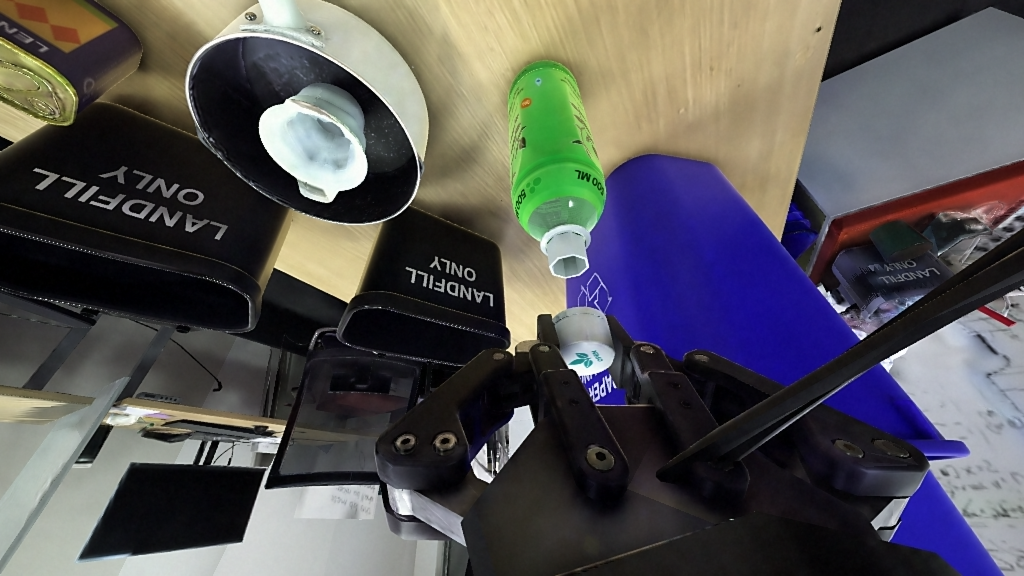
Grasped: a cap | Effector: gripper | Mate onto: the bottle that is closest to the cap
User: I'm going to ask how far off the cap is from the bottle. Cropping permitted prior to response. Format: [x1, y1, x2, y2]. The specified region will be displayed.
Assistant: [480, 210, 650, 380]
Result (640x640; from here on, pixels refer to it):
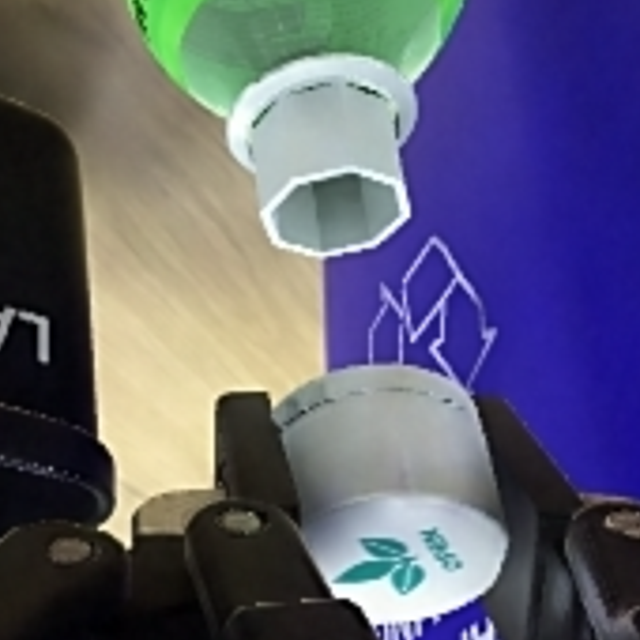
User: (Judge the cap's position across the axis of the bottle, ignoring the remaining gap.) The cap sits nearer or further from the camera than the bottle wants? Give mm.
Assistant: Nearer, 6 mm.
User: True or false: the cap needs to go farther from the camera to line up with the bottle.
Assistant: True
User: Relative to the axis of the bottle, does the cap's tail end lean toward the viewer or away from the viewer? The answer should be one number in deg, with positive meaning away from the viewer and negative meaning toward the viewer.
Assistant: -13
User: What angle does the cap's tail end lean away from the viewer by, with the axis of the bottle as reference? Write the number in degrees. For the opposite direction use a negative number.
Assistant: -13
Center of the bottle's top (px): [335, 214]
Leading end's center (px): [367, 434]
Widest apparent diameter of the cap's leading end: 219 px
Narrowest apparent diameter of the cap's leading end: 134 px
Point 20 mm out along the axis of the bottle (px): [352, 320]
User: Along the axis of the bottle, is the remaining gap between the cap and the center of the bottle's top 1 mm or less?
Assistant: No
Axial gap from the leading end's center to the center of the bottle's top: 42 mm
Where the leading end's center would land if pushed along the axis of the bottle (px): [330, 193]
